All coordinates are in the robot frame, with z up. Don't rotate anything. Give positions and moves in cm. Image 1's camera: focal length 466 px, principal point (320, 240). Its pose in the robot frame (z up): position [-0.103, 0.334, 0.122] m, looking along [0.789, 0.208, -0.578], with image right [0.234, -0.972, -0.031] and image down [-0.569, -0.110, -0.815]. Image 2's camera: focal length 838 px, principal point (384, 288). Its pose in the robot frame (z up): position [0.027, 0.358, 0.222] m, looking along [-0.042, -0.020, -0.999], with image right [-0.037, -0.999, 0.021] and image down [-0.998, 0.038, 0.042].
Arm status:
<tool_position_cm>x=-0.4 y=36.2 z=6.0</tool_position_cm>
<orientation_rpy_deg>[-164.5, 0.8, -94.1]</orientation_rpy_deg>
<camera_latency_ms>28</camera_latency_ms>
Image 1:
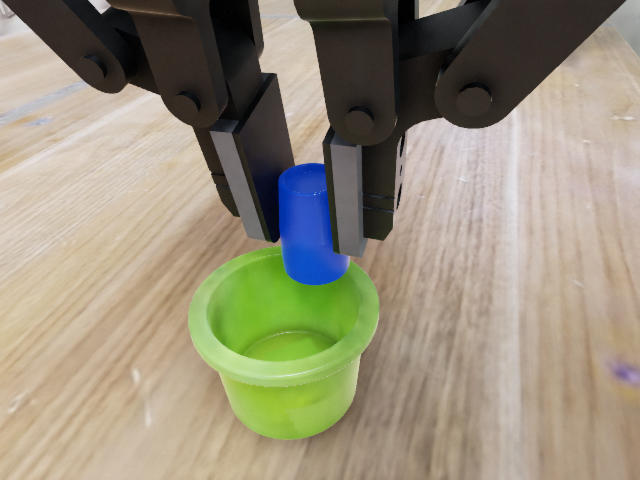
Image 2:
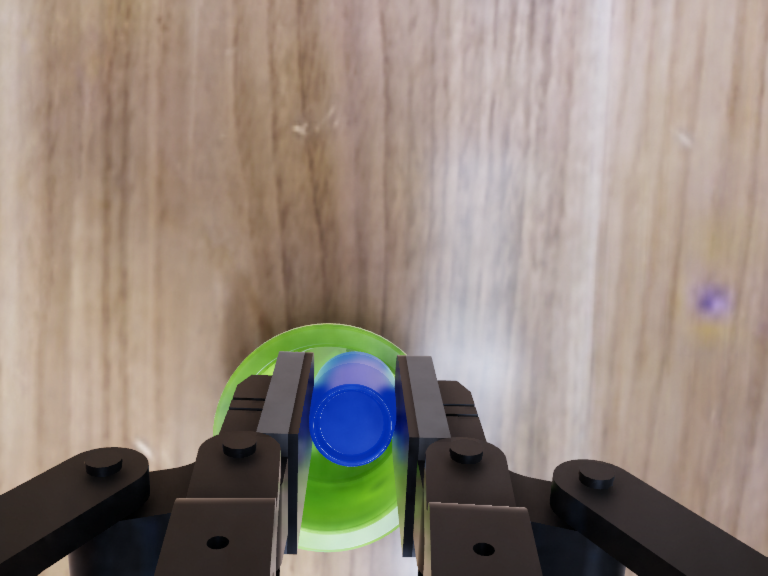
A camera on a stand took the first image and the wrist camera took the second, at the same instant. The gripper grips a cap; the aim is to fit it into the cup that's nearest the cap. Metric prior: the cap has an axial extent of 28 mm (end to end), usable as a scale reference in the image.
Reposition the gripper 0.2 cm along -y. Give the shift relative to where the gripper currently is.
x=0.0 y=-0.2 z=0.0
